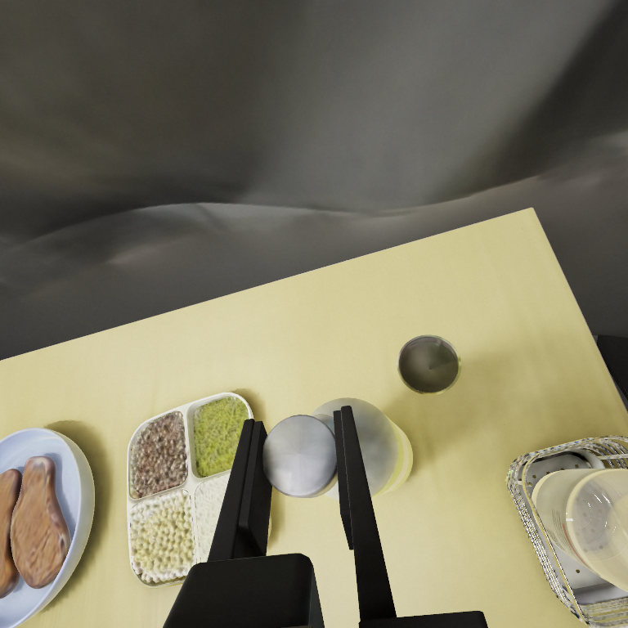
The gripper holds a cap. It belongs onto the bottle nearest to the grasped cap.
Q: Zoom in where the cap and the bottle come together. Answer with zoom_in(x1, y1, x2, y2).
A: zoom_in(220, 360, 390, 530)
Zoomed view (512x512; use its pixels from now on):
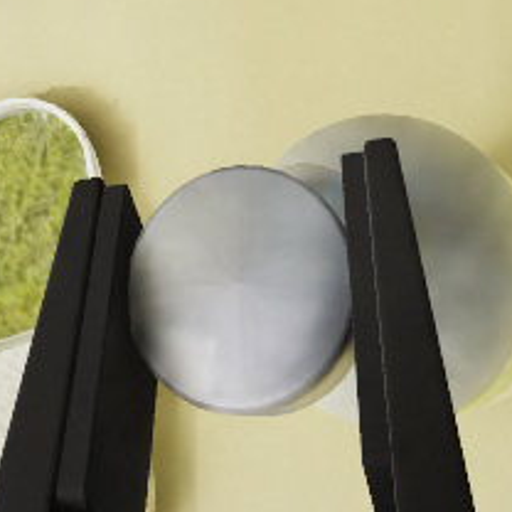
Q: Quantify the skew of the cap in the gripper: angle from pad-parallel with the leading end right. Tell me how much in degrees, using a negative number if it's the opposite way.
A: 0
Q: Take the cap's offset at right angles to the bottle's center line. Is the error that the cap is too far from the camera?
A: No
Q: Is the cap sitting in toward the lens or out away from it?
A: in
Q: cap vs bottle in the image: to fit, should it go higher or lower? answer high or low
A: high
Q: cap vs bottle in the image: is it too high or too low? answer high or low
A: low
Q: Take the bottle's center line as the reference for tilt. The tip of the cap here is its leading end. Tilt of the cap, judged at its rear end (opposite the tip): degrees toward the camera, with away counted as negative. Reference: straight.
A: 9°
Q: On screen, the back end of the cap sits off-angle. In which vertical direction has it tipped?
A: Up
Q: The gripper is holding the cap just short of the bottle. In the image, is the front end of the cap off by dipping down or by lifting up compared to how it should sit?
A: down
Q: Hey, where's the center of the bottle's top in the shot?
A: [301, 243]
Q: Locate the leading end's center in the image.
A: [267, 300]
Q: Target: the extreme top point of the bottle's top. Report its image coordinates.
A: [313, 163]
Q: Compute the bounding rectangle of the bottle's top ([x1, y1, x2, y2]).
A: [229, 163, 377, 326]
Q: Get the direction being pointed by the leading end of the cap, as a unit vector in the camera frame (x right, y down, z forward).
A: [0.14, 0.44, 0.89]
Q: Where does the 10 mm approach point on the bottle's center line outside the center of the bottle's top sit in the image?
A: [283, 238]
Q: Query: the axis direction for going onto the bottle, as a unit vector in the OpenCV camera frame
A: [0.31, 0.37, 0.88]
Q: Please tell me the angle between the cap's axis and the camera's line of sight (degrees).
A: 10 degrees
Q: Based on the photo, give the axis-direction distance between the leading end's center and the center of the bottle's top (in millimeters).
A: 37.8 mm
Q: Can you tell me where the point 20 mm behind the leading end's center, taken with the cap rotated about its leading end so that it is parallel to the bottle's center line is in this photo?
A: [215, 296]
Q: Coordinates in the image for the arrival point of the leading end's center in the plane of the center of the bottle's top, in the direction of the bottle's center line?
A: [340, 307]
